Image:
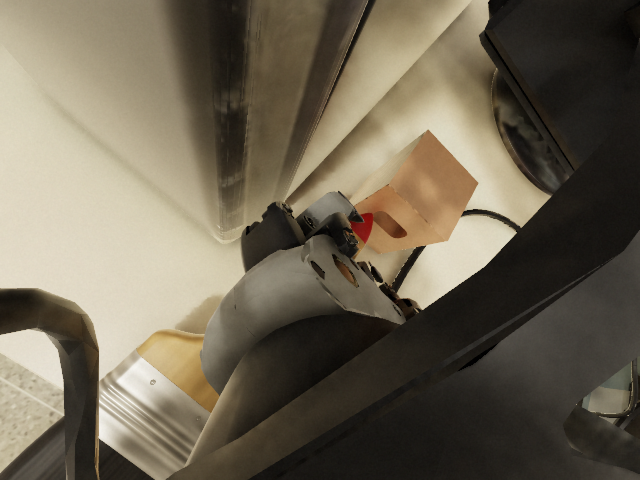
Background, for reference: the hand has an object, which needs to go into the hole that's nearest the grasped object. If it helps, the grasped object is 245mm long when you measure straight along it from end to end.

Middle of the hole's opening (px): (388, 225)
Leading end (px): (371, 214)
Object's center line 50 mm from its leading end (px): (331, 260)
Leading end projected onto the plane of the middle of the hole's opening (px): (372, 213)
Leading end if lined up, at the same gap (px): (388, 226)

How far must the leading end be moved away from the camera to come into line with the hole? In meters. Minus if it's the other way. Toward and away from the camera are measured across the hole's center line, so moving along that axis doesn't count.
+0.002

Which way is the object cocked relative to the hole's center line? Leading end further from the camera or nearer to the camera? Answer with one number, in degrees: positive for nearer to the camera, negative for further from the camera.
-1
